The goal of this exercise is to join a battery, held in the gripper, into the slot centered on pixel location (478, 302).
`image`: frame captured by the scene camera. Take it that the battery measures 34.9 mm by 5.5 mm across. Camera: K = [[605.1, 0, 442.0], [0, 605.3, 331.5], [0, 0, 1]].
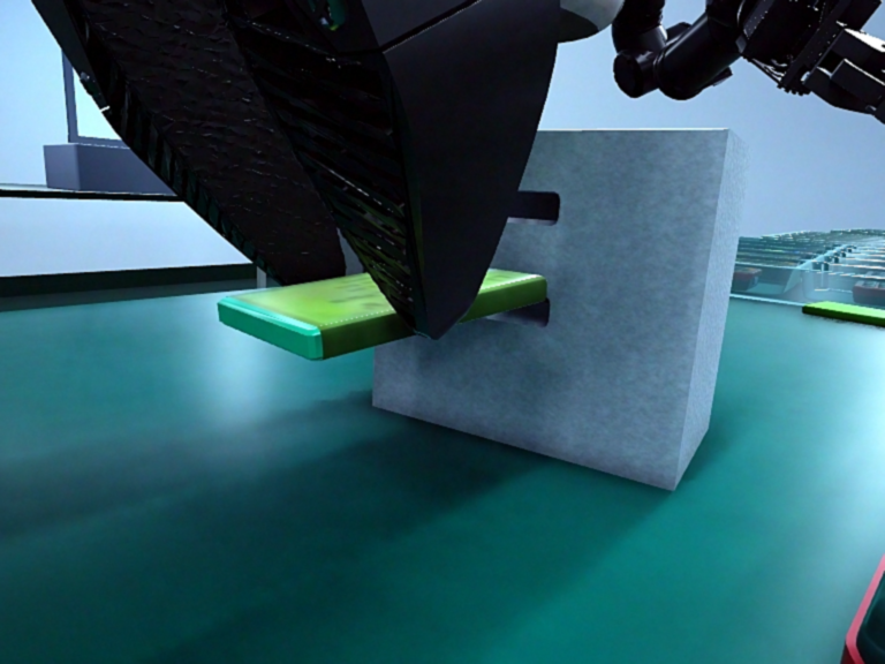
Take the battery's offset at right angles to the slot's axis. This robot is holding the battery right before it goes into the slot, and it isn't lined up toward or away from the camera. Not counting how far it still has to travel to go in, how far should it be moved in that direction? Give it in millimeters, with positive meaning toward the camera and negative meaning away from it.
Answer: -7.6 mm

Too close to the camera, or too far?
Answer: Too close.

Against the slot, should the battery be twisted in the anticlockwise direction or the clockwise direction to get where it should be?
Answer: clockwise

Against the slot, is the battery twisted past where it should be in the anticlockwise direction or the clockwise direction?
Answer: anticlockwise

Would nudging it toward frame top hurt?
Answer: Yes

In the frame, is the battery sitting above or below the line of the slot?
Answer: Above

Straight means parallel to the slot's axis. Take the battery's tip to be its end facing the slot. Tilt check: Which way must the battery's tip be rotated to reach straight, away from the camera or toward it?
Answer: The tip must be rotated 16.6° away from the camera.
